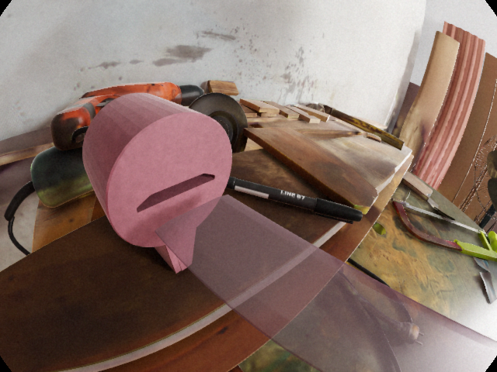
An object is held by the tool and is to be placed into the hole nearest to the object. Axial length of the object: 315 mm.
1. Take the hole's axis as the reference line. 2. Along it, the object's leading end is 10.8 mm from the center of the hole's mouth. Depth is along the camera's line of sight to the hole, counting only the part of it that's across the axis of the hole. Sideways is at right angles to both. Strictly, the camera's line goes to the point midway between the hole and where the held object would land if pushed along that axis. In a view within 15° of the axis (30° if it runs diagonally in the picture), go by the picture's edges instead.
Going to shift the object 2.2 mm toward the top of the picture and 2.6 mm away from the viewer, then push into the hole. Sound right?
Not yet. That move goes the wrong way. Swing the object's tail end 2 deg toward the bottom of the picture and 5 deg away from the viewer, pivoting on its leading end. Shift the object 2.2 mm toward the top of the picture and 2.6 mm toward the viewer. Then guide it straight in.
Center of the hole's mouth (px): (179, 188)
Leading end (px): (195, 210)
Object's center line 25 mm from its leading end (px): (244, 247)
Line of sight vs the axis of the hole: 47 deg
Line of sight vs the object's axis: 50 deg
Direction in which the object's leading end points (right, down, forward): [-0.75, -0.40, 0.53]
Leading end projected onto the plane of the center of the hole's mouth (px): (178, 195)
